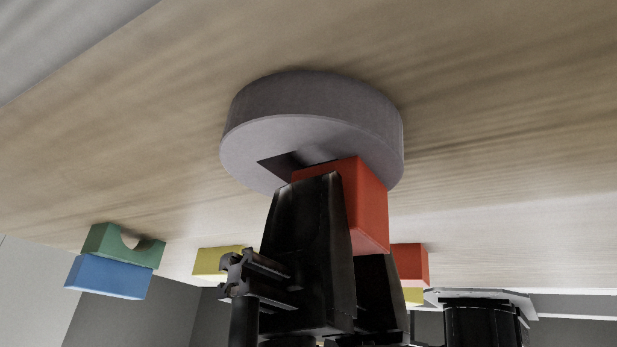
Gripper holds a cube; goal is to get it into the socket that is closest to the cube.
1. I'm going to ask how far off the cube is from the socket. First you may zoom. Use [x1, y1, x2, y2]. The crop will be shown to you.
[170, 0, 480, 310]
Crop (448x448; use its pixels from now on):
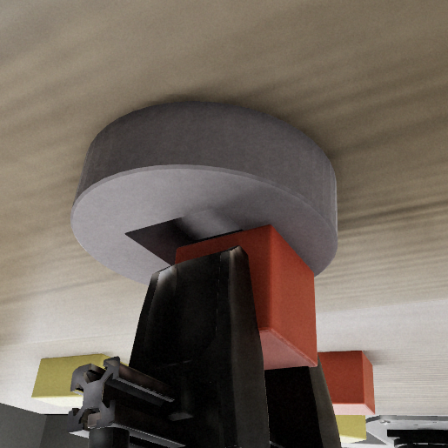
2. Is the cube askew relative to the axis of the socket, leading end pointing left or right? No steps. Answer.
left
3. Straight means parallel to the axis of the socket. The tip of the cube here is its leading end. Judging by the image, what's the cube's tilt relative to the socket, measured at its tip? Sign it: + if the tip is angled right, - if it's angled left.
-2°
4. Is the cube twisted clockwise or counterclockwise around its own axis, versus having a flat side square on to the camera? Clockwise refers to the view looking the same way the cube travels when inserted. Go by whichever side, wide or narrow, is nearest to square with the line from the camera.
counterclockwise
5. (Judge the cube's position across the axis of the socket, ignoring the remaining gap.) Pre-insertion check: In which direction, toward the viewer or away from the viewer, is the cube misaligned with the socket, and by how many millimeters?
Away from the viewer, 3 mm
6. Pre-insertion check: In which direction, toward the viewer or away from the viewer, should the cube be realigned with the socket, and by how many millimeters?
Toward the viewer, 3 mm
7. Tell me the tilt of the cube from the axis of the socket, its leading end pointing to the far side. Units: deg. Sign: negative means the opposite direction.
2
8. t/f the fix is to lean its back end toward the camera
false
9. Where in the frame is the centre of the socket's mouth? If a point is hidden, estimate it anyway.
(201, 247)
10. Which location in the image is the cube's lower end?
(246, 259)
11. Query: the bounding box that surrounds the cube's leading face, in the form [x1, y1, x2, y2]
[175, 222, 314, 288]
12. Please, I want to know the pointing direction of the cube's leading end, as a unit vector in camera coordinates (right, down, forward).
[0.07, -0.87, 0.49]
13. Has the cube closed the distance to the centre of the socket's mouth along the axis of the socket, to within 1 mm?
yes
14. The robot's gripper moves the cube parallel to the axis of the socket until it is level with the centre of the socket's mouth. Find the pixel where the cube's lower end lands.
(247, 257)
